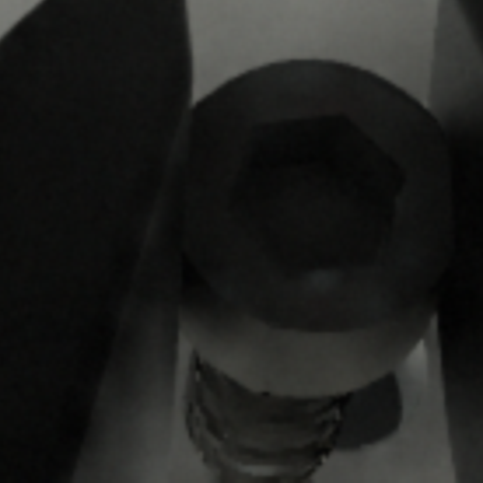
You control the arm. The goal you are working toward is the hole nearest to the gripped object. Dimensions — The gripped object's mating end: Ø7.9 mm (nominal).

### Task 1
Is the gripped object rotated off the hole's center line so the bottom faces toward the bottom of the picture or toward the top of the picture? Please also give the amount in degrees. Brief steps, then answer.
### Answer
Bottom at x=260, y=413
20 mm back along its center line: x=297, y=265
If it were straight, that would be at x=277, y=340
The difference has a component of 75.7 px toward the top of the picture
At about 23.03 px/mm, that's 75.7 / 23.03 = 3.3 mm
Its tail end leans asin(3.3 / 20) = 9° that way, so its bottom points toward the bottom of the picture
So: down, 9°

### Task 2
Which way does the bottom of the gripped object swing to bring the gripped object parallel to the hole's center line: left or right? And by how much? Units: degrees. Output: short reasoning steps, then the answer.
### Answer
Bottom at x=260, y=413
20 mm back along its center line: x=297, y=265
If it were straight, that would be at x=277, y=340
The difference has a component of 22.6 px right
At about 23.17 px/mm, that's 22.6 / 23.17 = 1.0 mm
Its tail end leans asin(1.0 / 20) = 3° that way, so its bottom points left
So: right, 3°

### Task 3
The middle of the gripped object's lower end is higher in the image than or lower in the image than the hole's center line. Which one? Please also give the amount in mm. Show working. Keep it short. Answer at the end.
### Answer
Bottom at x=260, y=413, hole at x=341, y=362
Gap along the axis ≈ 8.0 mm
Pushed straight in, it lands at x=255, y=437
Its miss has a component of 74.3 px toward the bottom of the picture
Scale that way ≈ 18.86 px/mm
Offset = 74.3 / 18.86 = 3.9 mm
So: lower, 3.9 mm

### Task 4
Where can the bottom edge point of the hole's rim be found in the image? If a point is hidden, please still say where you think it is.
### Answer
x=344, y=448

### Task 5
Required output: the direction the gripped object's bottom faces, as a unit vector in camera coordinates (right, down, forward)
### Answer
[-0.01, 0.51, 0.86]

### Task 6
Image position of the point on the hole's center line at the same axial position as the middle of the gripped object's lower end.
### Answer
x=351, y=334

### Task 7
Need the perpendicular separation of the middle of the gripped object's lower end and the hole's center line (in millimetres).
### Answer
6.1 mm
